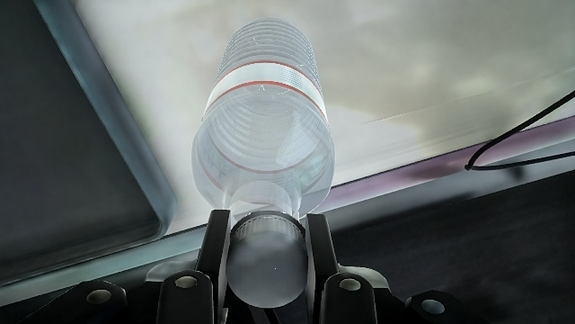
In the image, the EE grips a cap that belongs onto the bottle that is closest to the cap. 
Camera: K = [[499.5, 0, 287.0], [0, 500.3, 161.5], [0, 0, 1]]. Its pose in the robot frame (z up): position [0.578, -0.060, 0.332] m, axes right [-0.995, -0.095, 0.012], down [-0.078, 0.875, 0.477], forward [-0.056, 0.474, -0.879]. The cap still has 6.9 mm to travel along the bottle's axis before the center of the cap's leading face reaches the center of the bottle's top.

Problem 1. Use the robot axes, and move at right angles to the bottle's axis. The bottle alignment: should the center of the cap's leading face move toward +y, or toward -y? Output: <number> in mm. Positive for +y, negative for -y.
-2
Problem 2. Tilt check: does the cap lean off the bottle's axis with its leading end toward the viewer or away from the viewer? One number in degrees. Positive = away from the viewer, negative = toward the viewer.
+13
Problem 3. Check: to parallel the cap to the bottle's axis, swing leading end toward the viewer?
Yes
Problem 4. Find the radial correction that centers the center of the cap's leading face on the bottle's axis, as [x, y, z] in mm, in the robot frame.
[3.2, -2.1, 0.0]
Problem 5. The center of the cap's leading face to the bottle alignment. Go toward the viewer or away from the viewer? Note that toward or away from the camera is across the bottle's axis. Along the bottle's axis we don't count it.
Toward
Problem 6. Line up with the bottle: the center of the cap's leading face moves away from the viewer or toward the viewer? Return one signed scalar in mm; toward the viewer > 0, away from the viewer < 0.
+2
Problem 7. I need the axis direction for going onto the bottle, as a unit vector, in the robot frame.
[0.00, 0.00, -1.00]
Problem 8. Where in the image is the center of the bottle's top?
[259, 229]
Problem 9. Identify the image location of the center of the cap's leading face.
[268, 247]
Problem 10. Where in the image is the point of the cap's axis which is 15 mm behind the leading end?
[267, 269]
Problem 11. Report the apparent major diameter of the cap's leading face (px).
84 px
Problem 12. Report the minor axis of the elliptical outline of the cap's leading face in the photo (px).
76 px
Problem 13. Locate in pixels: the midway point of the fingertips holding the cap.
[268, 238]
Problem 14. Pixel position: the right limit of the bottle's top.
[292, 230]
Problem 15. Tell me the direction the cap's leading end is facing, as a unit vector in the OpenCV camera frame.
[-0.03, -0.27, 0.96]
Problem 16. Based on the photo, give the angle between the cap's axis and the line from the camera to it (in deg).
25 degrees
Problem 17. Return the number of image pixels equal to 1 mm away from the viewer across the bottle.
2.4
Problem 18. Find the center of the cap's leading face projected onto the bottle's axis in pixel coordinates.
[259, 242]
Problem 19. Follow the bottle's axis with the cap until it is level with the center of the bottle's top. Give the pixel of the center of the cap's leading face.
[268, 235]
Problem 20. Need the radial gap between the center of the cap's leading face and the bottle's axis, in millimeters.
4 mm
